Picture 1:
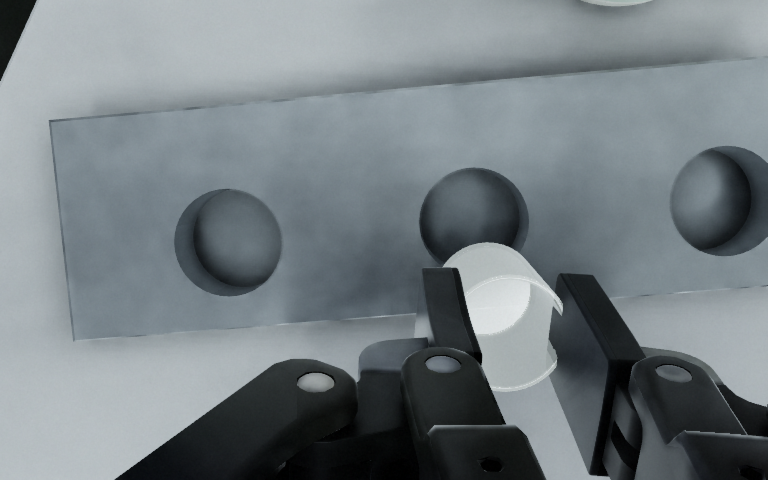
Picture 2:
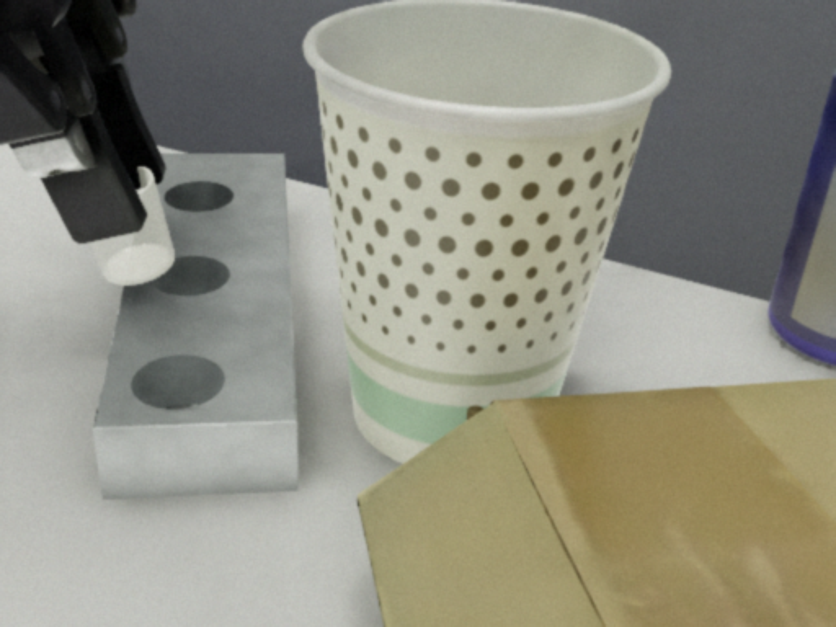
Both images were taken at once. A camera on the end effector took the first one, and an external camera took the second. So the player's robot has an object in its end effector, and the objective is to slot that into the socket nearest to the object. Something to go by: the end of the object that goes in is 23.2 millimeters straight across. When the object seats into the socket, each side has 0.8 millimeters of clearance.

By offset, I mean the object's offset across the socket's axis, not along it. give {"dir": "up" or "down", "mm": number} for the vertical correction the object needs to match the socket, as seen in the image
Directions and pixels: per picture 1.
{"dir": "up", "mm": 15.0}
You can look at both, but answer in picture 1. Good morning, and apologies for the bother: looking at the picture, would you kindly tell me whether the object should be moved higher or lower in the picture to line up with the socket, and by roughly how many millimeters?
Higher, by 15.0 mm
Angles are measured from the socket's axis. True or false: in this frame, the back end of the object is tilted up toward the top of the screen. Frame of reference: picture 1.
False
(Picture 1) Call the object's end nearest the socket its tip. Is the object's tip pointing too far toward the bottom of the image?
No
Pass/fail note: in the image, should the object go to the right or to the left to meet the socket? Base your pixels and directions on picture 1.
To the left
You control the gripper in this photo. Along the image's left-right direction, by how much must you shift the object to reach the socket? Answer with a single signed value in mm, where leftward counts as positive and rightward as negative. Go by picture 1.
+2.2 mm
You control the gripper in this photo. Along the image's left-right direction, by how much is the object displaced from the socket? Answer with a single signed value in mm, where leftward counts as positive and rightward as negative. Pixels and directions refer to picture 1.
-2.2 mm
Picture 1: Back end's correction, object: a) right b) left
b
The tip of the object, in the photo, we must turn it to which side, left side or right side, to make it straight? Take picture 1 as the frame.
right
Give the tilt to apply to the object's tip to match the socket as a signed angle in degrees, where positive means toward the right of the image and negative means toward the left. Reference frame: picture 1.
+4°
